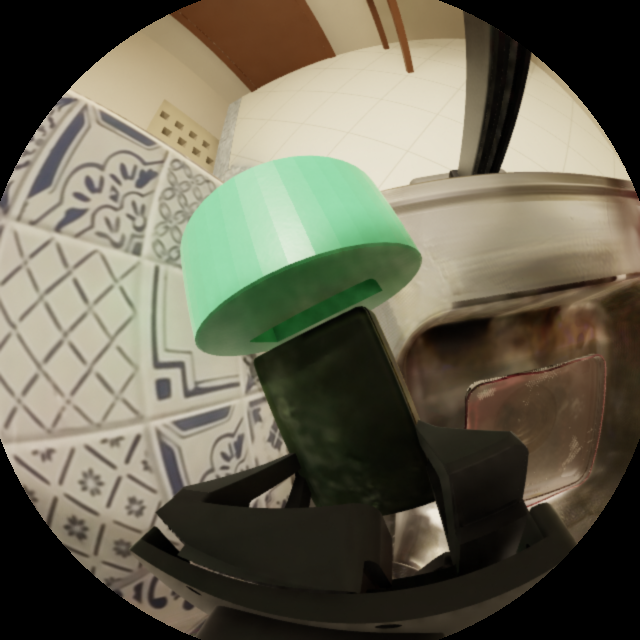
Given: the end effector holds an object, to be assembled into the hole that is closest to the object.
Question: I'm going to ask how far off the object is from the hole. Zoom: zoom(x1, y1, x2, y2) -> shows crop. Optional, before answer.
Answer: zoom(110, 220, 480, 590)
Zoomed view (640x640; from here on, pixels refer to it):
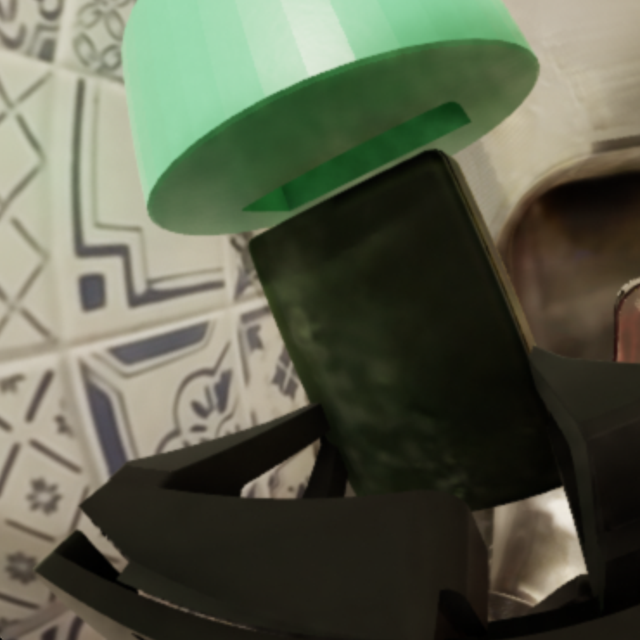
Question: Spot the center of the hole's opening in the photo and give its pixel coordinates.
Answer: (354, 165)
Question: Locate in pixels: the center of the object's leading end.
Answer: (344, 197)
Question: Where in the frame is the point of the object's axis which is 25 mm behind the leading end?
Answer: (376, 273)
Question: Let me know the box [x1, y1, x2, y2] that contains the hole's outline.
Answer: [232, 95, 471, 211]
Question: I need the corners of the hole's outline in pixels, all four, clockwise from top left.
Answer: (232, 211), (453, 95), (471, 121), (289, 211)
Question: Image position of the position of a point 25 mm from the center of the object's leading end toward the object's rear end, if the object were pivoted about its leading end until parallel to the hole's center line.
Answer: (374, 274)
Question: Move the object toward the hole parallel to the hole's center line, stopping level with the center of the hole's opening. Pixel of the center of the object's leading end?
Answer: (336, 174)
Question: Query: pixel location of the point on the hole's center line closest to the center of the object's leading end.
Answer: (363, 188)
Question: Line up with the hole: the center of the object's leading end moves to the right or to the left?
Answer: right
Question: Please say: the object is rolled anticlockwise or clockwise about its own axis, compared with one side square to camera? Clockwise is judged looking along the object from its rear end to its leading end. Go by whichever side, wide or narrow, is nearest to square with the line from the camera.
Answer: anticlockwise
